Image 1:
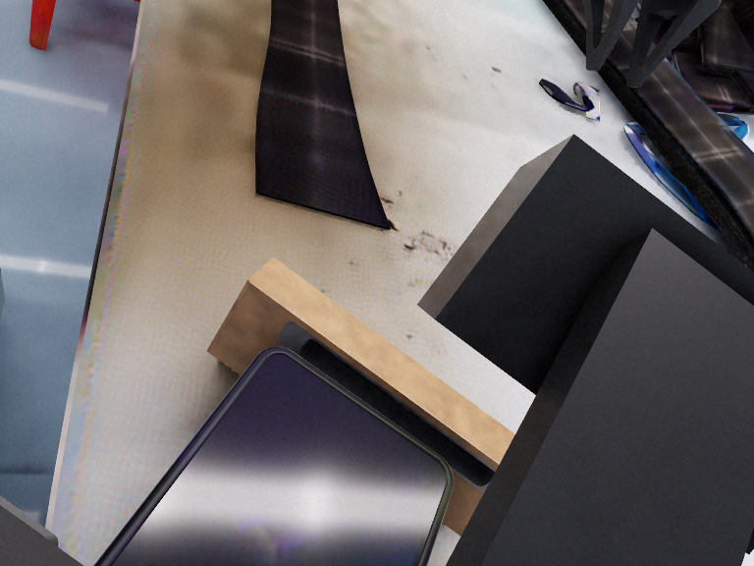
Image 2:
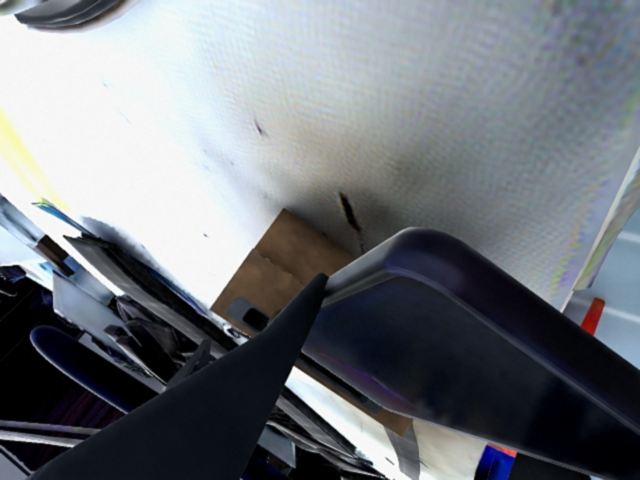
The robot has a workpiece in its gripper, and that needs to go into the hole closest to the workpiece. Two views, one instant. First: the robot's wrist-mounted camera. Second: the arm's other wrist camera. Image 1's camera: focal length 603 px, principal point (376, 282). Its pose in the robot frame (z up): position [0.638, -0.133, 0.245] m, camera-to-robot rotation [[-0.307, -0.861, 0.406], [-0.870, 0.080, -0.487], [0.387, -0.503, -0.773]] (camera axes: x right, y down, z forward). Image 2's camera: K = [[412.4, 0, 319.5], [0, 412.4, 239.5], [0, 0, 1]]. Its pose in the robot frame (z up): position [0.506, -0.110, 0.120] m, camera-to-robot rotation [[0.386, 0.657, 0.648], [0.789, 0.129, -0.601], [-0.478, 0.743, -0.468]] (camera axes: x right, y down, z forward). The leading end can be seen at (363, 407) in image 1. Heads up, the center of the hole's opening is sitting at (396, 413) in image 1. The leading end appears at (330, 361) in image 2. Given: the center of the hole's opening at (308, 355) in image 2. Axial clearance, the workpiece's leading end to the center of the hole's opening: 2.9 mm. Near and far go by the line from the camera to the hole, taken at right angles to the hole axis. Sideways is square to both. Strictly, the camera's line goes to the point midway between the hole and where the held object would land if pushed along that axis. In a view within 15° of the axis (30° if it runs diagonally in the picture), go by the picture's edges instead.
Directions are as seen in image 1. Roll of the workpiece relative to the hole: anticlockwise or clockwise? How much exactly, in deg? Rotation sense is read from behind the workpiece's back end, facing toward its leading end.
1° clockwise
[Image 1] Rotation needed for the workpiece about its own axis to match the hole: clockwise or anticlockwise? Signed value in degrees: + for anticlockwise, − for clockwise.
1
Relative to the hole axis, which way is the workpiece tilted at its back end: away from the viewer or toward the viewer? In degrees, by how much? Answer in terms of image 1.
13° away
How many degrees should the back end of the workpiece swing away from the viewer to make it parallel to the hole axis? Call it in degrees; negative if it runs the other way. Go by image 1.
-13
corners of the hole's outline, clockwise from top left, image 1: (309, 336), (498, 474), (481, 488), (296, 354)
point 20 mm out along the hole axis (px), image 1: (379, 452)
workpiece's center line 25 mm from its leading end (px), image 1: (331, 466)
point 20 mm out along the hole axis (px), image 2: (314, 365)
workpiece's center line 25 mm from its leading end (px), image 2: (345, 362)
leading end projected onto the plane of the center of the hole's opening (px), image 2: (329, 360)
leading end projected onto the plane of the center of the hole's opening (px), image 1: (365, 402)
